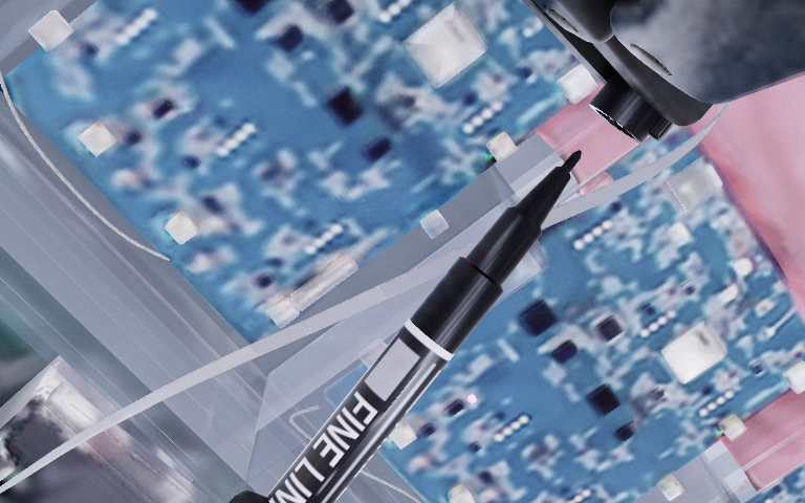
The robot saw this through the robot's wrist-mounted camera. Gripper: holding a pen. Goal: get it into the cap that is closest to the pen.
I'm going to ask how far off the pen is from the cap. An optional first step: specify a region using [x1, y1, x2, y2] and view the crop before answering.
[400, 30, 650, 280]
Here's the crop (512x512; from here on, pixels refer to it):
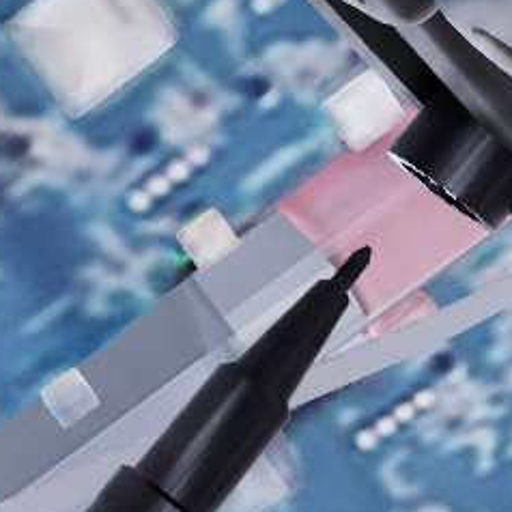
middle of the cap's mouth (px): (441, 191)
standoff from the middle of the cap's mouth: 7.0 mm
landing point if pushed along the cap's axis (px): (425, 179)
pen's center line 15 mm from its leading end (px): (253, 391)
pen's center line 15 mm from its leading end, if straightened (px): (252, 390)
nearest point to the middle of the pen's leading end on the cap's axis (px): (385, 259)
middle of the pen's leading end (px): (369, 247)
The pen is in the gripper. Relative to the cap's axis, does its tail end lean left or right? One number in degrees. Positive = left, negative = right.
-1
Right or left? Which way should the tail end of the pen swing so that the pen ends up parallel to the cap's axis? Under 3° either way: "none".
none
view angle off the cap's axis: 85°
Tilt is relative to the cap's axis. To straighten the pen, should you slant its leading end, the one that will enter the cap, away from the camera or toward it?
toward
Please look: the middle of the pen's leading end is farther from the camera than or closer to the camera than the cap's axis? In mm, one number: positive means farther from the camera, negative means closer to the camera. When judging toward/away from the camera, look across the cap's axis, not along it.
+0.2
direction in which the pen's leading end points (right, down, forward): [0.62, -0.78, -0.04]
